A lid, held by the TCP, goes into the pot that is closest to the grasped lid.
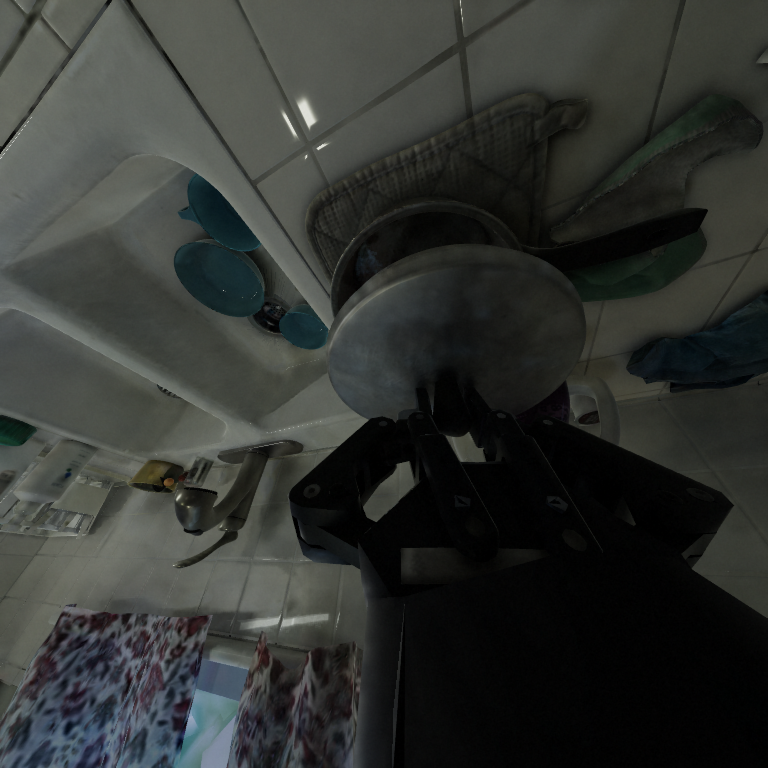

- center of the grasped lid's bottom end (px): x=442, y=354
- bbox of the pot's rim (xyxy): [338, 210, 523, 369]
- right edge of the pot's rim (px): x=522, y=294
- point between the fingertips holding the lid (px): x=443, y=400
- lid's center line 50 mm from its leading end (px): x=452, y=415
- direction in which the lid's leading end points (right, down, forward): [0.02, -0.79, 0.61]
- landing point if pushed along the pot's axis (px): x=435, y=303
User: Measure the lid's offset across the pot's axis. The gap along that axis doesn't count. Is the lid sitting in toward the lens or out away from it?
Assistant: in
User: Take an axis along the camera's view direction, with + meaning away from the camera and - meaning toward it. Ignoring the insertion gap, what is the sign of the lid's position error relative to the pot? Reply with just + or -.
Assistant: -
